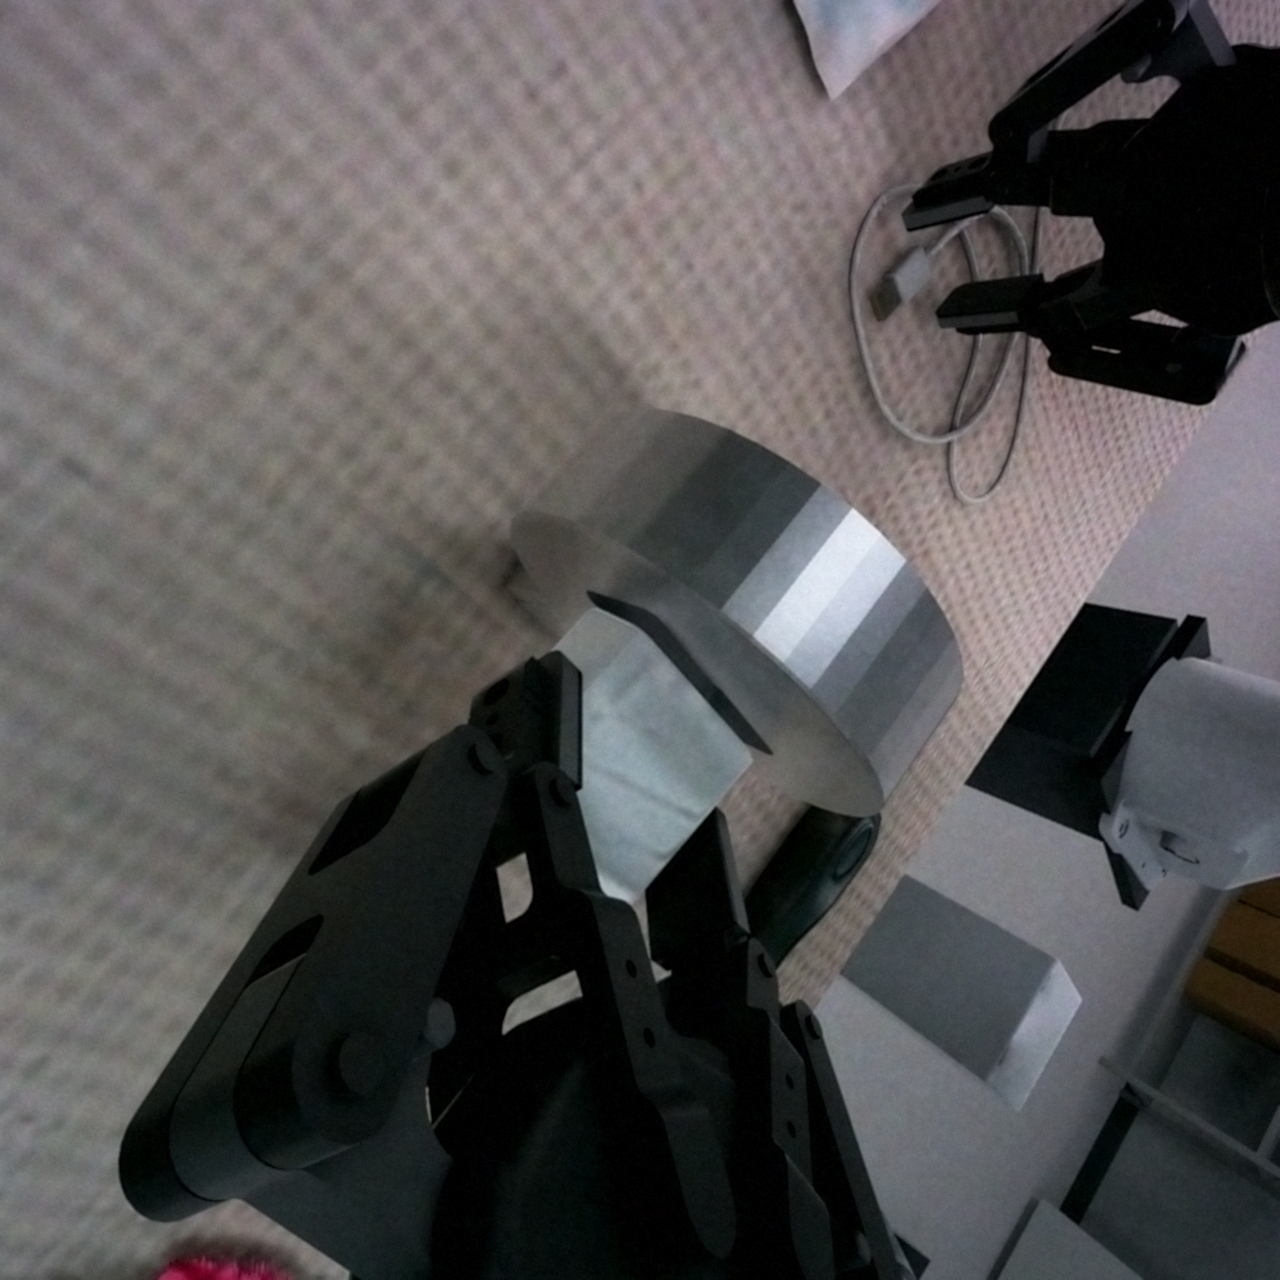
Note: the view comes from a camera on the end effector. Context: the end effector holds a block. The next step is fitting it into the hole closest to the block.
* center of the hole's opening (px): (681, 675)
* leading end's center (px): (676, 682)
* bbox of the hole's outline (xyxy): [578, 586, 780, 761]
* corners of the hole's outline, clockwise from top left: (578, 586), (658, 613), (780, 761), (697, 720)
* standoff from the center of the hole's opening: 2.5 mm
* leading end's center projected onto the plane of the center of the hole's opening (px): (682, 674)

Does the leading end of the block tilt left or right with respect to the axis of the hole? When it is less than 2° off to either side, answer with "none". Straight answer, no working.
right

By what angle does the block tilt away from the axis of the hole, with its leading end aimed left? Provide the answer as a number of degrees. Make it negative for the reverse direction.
-3

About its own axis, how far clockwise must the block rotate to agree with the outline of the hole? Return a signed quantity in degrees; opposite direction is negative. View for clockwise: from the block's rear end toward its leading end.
4

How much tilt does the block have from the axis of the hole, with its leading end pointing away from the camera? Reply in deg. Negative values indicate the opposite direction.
-3

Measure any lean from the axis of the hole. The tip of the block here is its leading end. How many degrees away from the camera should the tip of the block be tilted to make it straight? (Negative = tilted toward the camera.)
3°

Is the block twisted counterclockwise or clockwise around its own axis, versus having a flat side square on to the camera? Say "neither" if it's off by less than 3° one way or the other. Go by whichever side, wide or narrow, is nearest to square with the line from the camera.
clockwise

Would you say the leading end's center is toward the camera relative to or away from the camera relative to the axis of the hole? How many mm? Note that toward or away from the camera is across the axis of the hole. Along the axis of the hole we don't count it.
toward, 1.3 mm
